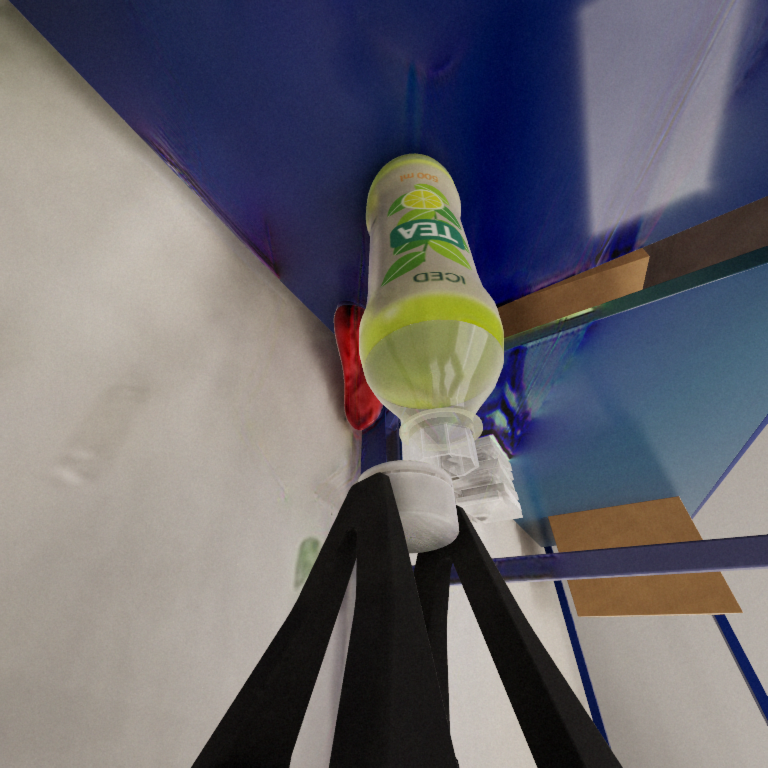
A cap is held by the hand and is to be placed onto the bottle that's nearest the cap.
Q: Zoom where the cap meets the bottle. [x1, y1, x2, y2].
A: [270, 300, 570, 600]
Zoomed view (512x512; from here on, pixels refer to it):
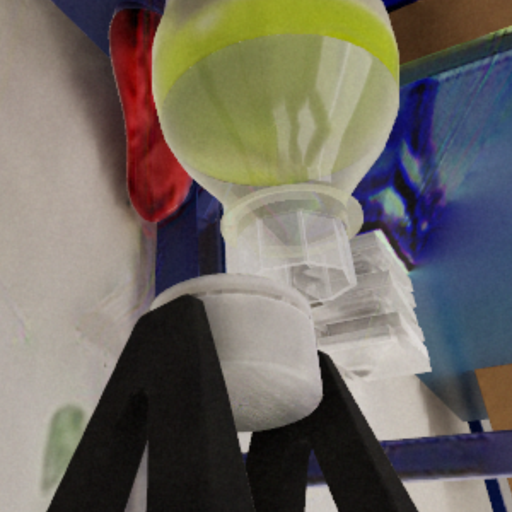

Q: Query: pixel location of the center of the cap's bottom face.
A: (229, 317)

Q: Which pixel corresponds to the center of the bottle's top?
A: (299, 285)

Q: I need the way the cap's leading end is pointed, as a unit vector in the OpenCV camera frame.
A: [0.01, -0.70, 0.72]

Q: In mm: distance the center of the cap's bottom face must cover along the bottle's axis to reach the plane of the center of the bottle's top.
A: 9 mm

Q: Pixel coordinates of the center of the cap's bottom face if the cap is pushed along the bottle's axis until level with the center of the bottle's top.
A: (227, 272)

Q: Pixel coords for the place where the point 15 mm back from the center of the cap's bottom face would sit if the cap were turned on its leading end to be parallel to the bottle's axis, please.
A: (234, 402)

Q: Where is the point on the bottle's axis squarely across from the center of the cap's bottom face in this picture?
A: (305, 329)

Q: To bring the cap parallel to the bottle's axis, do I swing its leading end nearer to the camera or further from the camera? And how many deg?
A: nearer, 9 degrees

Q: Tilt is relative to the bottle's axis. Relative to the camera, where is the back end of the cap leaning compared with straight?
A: Toward the camera

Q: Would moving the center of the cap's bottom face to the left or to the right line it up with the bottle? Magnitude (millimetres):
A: right, 14 mm

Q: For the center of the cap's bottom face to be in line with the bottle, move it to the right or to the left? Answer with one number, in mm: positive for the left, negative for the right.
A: -14

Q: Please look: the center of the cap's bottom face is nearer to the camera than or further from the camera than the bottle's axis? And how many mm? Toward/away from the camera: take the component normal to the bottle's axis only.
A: nearer, 10 mm

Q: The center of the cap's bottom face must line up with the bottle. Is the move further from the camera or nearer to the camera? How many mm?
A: further, 10 mm
